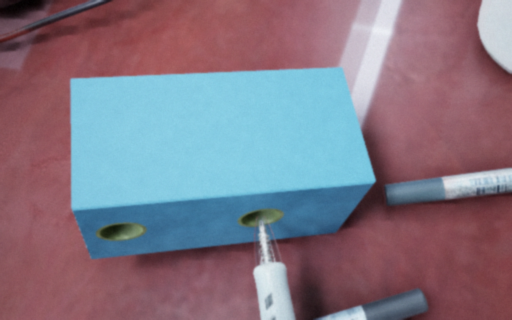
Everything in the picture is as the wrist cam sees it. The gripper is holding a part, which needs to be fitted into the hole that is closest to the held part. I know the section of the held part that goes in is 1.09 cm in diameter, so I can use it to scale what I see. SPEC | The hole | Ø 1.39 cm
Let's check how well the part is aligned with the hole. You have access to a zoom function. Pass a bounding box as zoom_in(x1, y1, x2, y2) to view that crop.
zoom_in(200, 150, 360, 310)
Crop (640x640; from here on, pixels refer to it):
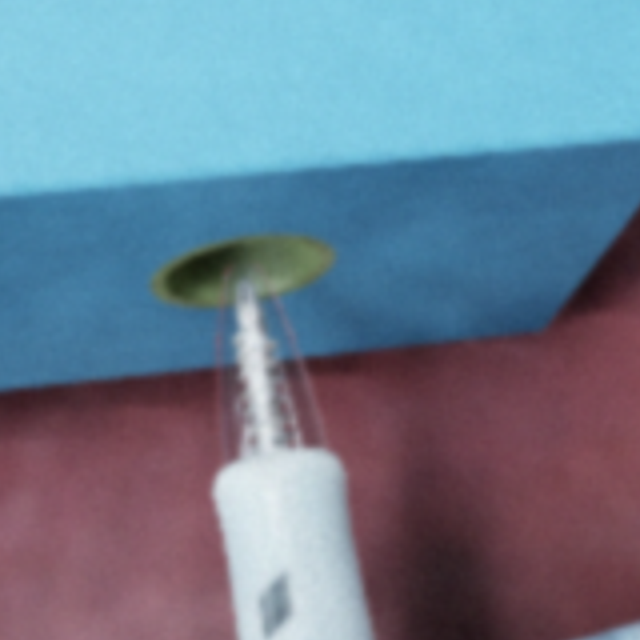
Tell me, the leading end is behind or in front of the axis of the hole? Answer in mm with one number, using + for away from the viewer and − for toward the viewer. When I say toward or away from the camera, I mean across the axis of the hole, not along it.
-5
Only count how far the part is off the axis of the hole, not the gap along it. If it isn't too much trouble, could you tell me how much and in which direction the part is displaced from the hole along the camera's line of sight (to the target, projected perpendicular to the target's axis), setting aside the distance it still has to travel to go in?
5 mm toward the camera
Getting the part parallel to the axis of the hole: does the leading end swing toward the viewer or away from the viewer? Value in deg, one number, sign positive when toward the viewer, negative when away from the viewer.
-2
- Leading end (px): (242, 266)
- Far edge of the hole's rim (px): (247, 299)
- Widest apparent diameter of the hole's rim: 160 px
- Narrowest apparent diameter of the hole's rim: 56 px
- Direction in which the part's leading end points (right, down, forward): [-0.16, -0.89, 0.42]
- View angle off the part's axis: 71°
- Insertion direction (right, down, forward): [-0.16, -0.88, 0.45]
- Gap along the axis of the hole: 1 mm
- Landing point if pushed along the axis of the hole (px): (240, 253)
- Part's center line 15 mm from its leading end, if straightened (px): (273, 436)
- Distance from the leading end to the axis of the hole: 5 mm
